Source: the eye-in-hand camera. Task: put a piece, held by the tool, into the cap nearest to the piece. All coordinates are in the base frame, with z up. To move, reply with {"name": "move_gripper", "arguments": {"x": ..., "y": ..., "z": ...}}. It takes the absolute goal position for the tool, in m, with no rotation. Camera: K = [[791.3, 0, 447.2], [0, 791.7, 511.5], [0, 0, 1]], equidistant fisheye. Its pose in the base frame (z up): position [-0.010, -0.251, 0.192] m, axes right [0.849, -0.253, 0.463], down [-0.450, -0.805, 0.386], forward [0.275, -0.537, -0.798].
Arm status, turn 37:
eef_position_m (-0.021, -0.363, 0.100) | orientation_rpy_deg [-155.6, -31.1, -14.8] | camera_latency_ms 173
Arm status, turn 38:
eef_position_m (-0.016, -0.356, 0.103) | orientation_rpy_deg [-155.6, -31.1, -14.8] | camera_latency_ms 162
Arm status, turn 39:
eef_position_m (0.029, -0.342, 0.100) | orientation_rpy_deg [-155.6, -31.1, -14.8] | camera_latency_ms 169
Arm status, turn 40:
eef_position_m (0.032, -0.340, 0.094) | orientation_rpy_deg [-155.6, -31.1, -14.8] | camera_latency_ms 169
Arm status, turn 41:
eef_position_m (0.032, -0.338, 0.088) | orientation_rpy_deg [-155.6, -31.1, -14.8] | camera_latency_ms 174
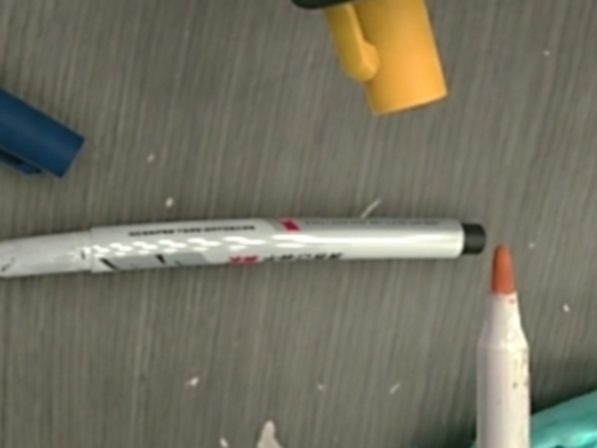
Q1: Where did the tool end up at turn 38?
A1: (-0.016, -0.356, 0.103)

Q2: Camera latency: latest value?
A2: 174 ms
